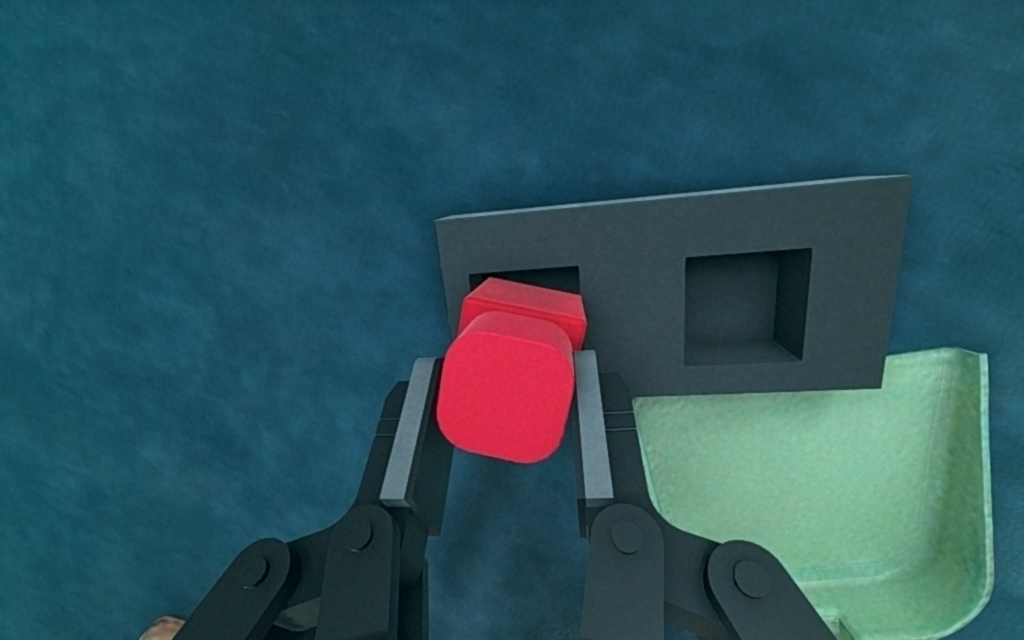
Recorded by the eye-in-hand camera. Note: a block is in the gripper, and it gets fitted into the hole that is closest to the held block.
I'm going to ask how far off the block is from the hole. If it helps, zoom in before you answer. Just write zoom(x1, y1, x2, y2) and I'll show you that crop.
zoom(370, 210, 650, 490)
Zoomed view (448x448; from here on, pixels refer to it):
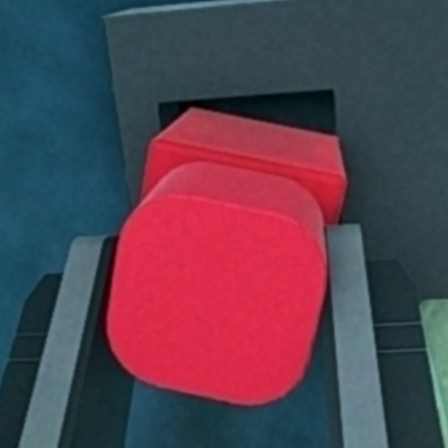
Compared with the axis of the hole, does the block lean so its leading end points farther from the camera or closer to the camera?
Farther
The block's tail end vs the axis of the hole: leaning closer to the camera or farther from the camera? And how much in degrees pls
4° closer
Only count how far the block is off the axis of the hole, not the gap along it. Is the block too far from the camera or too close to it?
Too far from the camera, by 2 mm.
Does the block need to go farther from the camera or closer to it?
Closer to the camera, by 2 mm.
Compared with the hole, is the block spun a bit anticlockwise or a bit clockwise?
clockwise
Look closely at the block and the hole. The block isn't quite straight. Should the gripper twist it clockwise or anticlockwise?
anticlockwise
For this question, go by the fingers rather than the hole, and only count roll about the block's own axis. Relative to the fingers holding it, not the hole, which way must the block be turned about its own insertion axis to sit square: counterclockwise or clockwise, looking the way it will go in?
Counterclockwise
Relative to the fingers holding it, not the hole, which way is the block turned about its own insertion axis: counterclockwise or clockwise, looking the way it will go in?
Clockwise
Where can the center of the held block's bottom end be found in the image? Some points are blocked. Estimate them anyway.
(249, 193)
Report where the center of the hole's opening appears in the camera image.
(252, 181)
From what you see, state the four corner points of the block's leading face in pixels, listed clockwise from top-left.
(188, 106), (338, 136), (307, 277), (165, 247)
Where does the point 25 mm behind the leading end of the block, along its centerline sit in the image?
(237, 229)
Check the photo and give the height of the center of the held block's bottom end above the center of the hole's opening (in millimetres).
4
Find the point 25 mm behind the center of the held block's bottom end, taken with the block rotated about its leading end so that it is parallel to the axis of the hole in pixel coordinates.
(236, 237)
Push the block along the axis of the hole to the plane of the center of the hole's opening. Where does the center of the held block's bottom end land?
(250, 187)
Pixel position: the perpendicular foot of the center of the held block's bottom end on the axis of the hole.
(250, 186)
